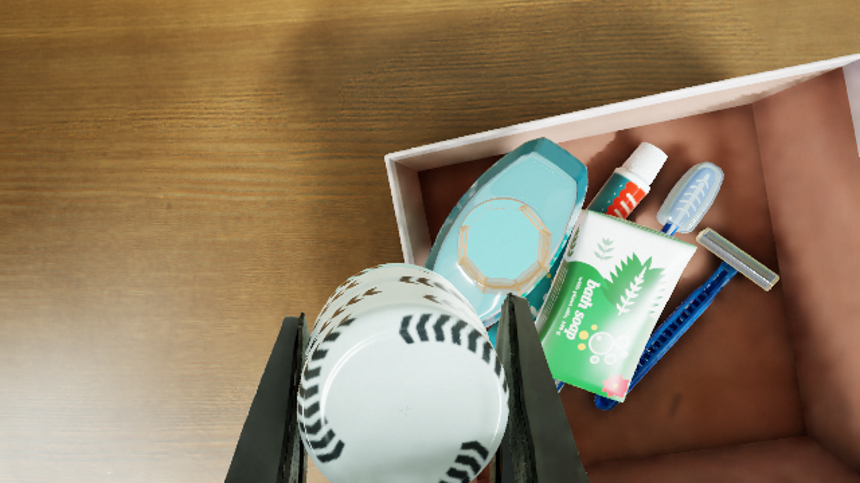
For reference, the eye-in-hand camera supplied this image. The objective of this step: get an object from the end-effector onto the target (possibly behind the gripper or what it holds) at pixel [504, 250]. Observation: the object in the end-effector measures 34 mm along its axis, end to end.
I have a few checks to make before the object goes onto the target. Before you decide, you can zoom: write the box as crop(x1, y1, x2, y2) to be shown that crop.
crop(230, 43, 670, 483)
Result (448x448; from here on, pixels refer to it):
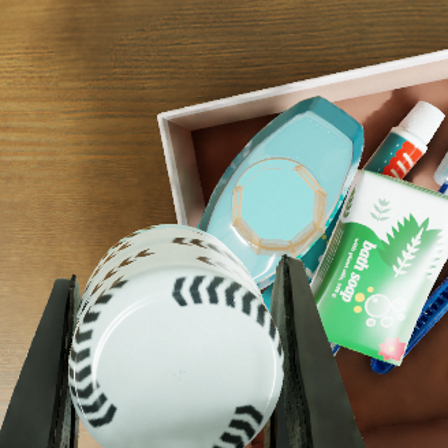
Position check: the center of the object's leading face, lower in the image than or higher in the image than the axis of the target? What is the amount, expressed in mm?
15.3 mm lower
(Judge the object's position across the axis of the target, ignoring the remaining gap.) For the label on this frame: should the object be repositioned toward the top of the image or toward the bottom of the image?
Top
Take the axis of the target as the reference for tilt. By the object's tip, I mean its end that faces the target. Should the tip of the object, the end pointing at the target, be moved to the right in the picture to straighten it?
Yes
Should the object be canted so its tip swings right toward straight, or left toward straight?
Right
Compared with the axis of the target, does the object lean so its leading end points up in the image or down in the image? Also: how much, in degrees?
3.2° up
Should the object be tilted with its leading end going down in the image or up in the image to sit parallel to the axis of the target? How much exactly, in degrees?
3.2° down
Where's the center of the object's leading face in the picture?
[169, 303]
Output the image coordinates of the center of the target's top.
[279, 210]
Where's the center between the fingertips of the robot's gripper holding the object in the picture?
[176, 280]
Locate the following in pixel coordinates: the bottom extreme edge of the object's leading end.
[169, 381]
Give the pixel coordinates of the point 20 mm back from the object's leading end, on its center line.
[173, 339]
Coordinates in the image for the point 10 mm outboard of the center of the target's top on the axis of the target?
[280, 214]
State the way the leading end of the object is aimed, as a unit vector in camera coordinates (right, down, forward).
[-0.10, -0.12, 0.99]
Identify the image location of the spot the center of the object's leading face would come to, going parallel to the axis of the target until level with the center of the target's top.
[195, 266]
